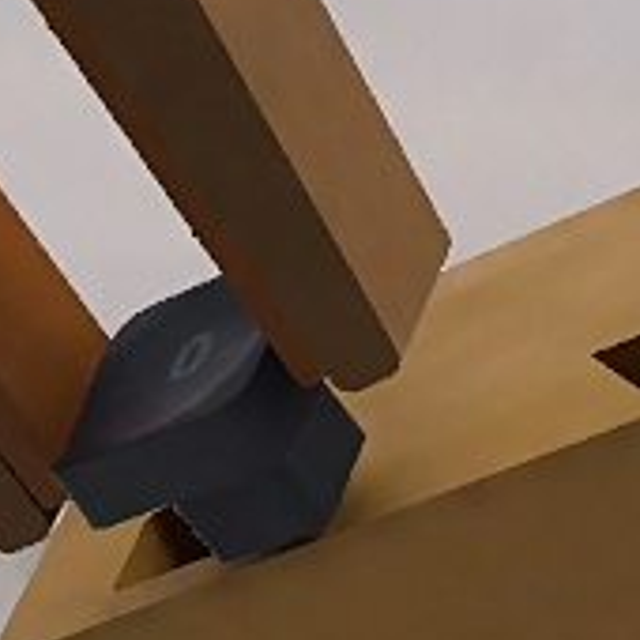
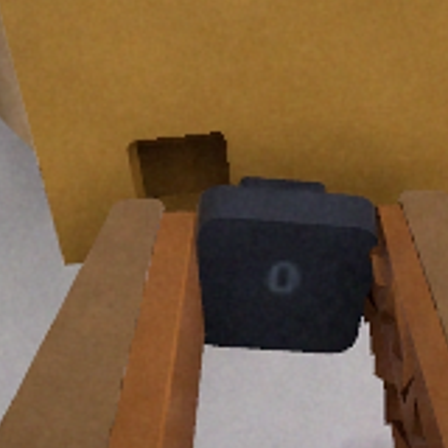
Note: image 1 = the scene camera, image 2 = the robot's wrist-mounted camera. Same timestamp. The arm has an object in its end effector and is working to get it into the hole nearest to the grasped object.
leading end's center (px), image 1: (292, 498)
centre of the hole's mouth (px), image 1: (192, 529)
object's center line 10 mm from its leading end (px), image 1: (193, 376)
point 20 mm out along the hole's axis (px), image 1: (22, 261)
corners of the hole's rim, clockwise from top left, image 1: (148, 514), (273, 463), (239, 544), (109, 594)
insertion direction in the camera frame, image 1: [0.51, 0.74, 0.44]
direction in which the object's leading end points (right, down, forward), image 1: [0.59, 0.64, 0.49]
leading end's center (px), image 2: (278, 215)
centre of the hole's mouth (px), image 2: (181, 181)
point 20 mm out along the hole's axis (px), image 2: (177, 294)
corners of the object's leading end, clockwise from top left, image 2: (239, 175), (327, 182), (314, 252), (232, 246)
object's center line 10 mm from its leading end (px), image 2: (281, 279)
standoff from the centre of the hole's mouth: 1 mm
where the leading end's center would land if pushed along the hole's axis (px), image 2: (277, 209)
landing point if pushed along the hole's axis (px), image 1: (303, 516)
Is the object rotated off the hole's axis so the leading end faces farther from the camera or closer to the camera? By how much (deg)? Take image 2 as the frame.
closer, 7°
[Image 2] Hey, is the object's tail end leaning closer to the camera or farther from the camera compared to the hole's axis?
farther
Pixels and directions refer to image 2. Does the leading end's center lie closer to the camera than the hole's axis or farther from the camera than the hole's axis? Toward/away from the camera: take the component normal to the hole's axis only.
farther
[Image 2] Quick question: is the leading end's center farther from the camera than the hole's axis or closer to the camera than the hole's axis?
farther
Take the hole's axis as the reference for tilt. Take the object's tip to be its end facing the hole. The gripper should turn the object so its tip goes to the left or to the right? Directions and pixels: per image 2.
So the tip goes to the left.
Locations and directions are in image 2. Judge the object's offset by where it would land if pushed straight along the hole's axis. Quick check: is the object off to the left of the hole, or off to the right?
It's off to the right.
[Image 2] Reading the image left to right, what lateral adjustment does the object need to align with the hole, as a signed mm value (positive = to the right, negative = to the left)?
-9 mm
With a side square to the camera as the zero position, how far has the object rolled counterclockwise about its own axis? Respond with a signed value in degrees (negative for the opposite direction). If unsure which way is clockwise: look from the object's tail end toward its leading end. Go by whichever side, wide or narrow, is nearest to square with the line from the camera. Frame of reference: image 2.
-8
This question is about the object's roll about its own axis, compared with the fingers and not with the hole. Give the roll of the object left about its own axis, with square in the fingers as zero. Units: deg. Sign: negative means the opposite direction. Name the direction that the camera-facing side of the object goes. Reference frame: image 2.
-7
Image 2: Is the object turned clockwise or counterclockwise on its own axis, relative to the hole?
clockwise
